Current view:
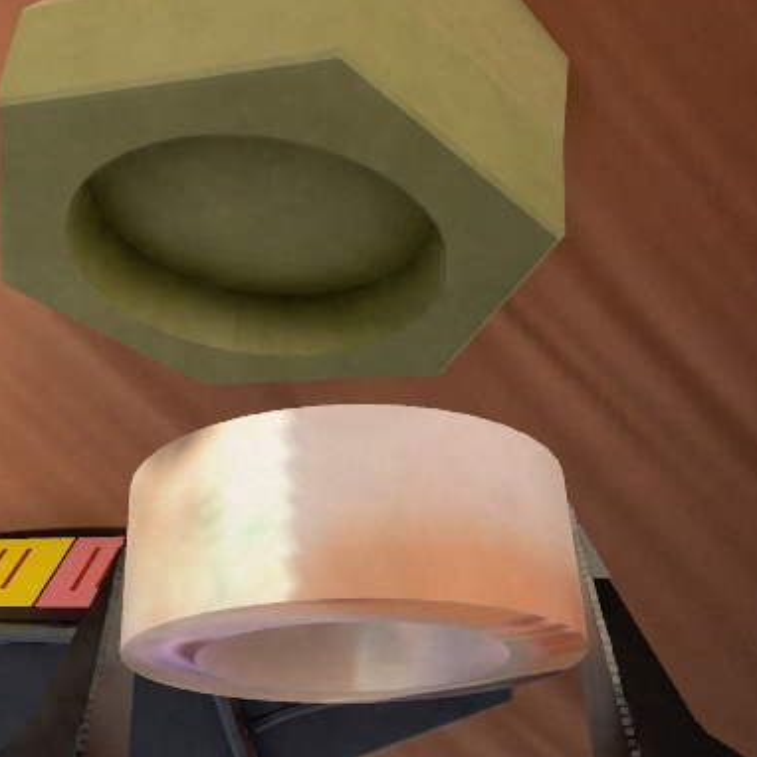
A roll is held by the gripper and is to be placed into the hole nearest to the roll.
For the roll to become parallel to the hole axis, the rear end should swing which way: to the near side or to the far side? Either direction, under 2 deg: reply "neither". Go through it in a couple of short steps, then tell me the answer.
Leading end at (343, 499)
10 mm back along its center line: (346, 582)
If it were straight, that would be at (336, 582)
The difference has a component of 0.5 px to the near side
At about 2.55 px/mm, that's 0.5 / 2.55 = 0.2 mm
Its rear end leans asin(0.2 / 10) = 1° that way, so its leading end points to the far side
Final answer: neither
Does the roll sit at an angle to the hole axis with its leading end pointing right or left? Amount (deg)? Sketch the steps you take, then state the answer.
Leading end at (343, 499)
10 mm back along its center line: (346, 582)
If it were straight, that would be at (336, 582)
The difference has a component of 10.1 px right
At about 8.93 px/mm, that's 10.1 / 8.93 = 1.1 mm
Its rear end leans asin(1.1 / 10) = 6° that way, so its leading end points left
Final answer: Left, 6 deg
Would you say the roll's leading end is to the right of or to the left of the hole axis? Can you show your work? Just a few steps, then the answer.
Leading end at (343, 499), hole at (254, 263)
Gap along the axis ≈ 32.3 mm
Pushed straight in, it lands at (362, 267)
Its miss has a component of 107.9 px right
Scale that way ≈ 7.58 px/mm
Offset = 107.9 / 7.58 = 14.2 mm
Final answer: Right
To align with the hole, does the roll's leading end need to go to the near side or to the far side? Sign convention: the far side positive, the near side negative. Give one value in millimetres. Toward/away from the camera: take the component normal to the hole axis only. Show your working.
Leading end at (343, 499), hole at (254, 263)
Gap along the axis ≈ 32.3 mm
Pushed straight in, it lands at (362, 267)
Its miss has a component of 6.6 px to the near side
Scale that way ≈ 4.23 px/mm
Offset = 6.6 / 4.23 = 1.6 mm
Final answer: 1.6
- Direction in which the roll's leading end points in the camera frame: [0.01, -0.89, 0.46]
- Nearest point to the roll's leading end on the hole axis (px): (222, 489)
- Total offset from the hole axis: 14.3 mm
